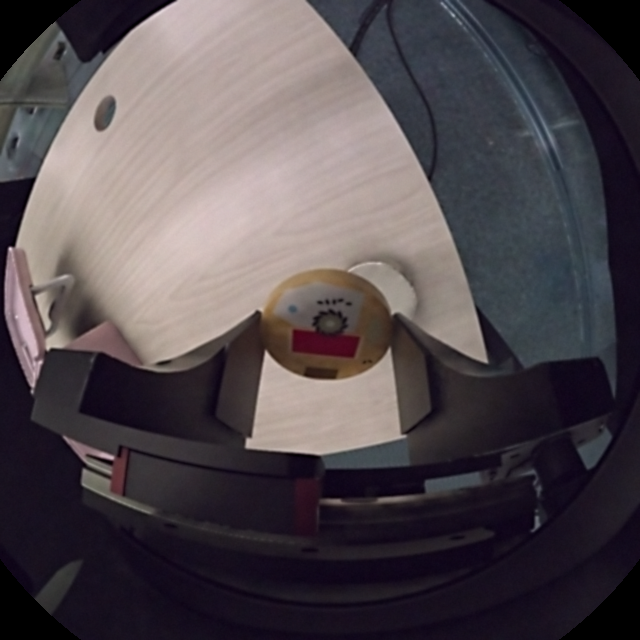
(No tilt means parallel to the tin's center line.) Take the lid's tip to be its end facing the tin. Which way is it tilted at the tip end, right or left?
left

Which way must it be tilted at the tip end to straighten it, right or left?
right

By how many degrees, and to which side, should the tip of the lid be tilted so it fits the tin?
11° to the right

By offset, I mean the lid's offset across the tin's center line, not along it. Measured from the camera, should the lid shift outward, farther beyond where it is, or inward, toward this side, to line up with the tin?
Outward

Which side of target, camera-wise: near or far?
Near.

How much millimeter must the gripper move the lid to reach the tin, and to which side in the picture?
26 mm to the right

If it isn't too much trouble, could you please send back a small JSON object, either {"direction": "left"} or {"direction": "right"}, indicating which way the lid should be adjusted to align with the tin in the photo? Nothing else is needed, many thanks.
{"direction": "right"}

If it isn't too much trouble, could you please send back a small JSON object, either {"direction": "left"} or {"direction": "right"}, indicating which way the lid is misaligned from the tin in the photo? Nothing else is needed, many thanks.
{"direction": "left"}

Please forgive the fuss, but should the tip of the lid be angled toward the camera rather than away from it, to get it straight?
No

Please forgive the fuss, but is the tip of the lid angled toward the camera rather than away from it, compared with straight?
Yes

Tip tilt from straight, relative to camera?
12° toward the camera.
